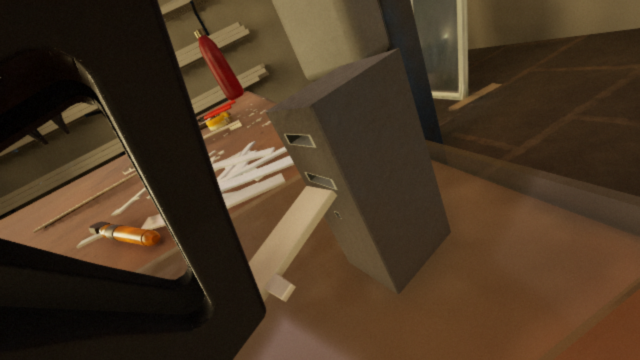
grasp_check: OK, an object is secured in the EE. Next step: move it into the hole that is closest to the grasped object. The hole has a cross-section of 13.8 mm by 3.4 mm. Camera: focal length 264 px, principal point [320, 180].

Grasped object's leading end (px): [321, 189]
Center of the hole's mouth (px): [319, 180]
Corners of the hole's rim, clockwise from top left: [306, 172], [330, 179], [335, 188], [310, 180]
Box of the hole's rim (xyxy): [306, 172, 335, 188]
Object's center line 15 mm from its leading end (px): [292, 229]
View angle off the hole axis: 69°
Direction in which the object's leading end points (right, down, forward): [0.55, -0.76, 0.34]
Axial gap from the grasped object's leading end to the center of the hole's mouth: 1.2 mm
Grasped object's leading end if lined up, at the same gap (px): [316, 182]
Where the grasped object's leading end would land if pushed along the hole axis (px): [324, 187]

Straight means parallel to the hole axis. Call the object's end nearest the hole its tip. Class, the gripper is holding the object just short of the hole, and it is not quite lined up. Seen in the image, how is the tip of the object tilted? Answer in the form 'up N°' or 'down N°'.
up 14°

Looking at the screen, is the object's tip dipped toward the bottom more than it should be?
No

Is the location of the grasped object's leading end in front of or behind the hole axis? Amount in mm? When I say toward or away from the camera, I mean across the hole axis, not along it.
1.1 mm behind

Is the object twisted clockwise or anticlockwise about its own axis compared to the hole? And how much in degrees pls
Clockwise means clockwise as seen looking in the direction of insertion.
1° clockwise

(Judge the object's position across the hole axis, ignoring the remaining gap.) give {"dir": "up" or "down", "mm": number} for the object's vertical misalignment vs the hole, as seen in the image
{"dir": "down", "mm": 2.6}
